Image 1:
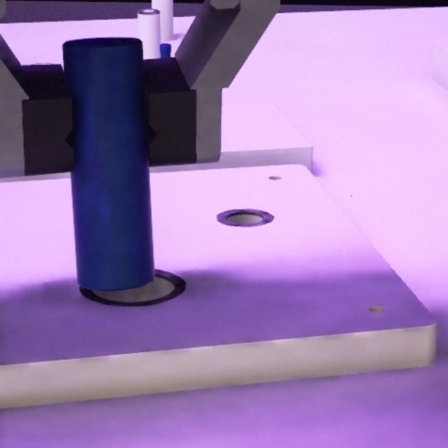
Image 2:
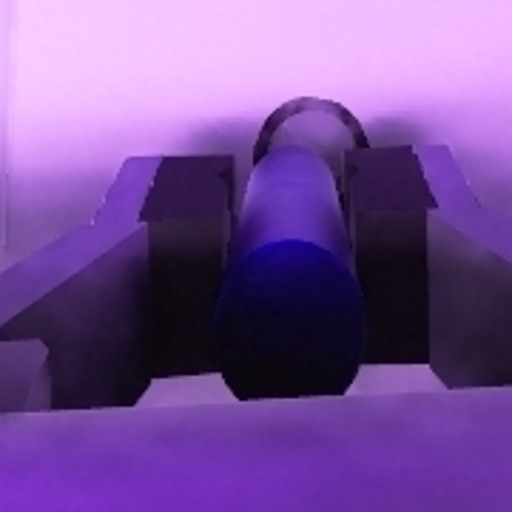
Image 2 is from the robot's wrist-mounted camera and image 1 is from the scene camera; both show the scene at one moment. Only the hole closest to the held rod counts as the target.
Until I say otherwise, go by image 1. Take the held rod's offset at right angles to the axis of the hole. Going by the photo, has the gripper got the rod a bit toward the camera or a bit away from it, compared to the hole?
A bit toward the camera, 4.9 mm.
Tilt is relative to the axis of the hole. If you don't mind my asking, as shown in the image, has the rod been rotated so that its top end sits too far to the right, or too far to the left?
Its top end sits 1.6° too far to the left.
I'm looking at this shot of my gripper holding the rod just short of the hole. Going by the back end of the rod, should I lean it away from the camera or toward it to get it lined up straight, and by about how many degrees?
Toward the camera, 7.3°
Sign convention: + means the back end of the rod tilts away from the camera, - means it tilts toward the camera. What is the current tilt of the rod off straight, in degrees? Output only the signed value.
+7.3
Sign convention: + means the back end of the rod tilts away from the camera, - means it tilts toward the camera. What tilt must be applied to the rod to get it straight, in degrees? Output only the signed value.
-7.3
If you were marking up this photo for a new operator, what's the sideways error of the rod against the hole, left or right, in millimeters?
Left, 3.4 mm
